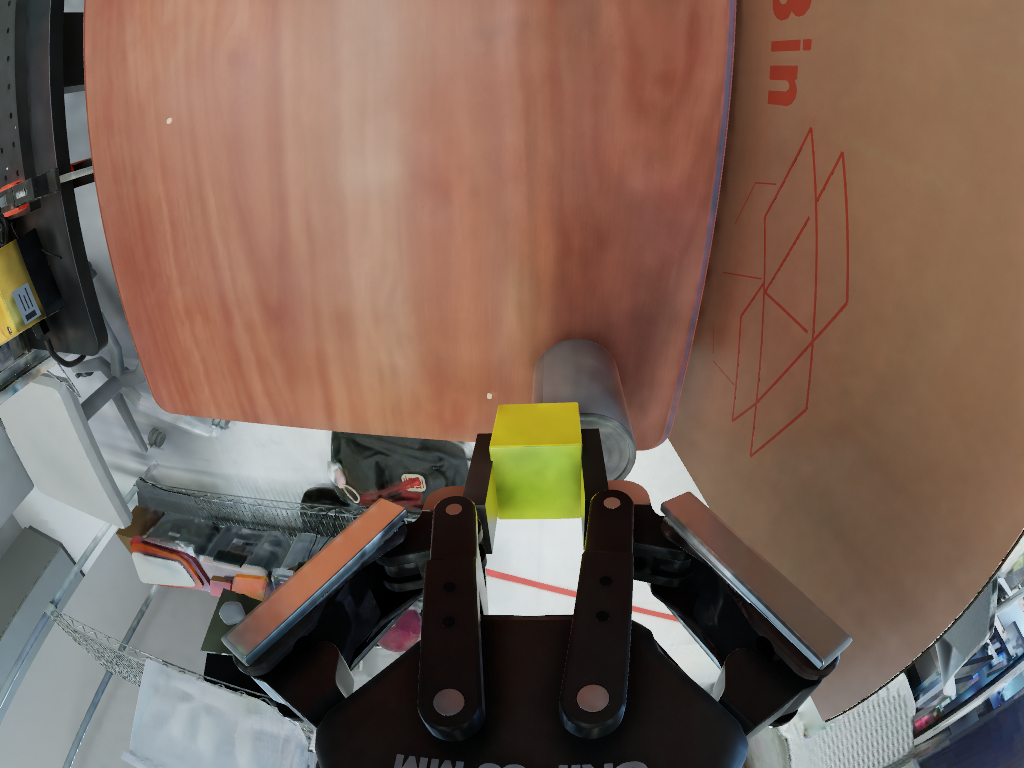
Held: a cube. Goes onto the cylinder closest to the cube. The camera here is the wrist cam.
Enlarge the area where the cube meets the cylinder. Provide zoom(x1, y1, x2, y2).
zoom(430, 270, 730, 570)
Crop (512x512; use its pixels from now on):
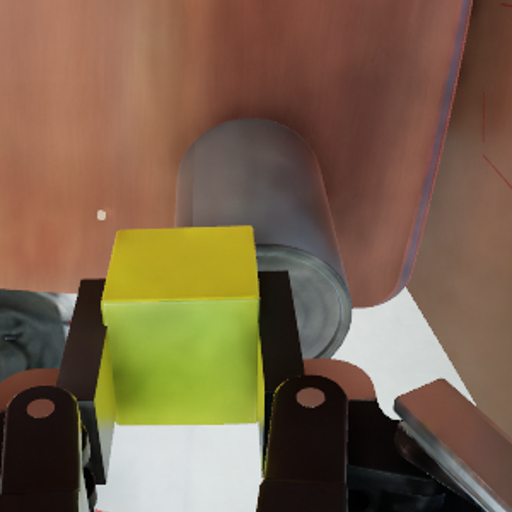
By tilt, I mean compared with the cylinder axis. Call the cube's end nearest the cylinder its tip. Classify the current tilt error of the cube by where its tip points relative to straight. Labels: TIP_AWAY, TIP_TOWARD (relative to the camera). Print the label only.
TIP_AWAY
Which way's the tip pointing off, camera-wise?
Away from the camera.
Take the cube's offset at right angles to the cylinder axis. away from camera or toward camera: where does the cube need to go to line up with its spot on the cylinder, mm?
away from camera, 14 mm
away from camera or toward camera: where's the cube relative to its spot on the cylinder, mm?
toward camera, 14 mm
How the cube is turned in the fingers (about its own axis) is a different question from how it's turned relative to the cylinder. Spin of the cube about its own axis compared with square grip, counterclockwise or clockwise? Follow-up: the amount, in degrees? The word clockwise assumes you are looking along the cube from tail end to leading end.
0°
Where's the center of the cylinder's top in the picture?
(260,319)
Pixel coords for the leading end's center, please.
(187,287)
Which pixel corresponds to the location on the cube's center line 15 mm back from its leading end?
(185,326)
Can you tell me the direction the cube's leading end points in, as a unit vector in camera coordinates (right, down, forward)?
[0.08, -0.43, 0.90]
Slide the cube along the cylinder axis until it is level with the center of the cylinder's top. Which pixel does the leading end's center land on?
(188,273)
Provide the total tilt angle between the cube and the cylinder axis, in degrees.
7
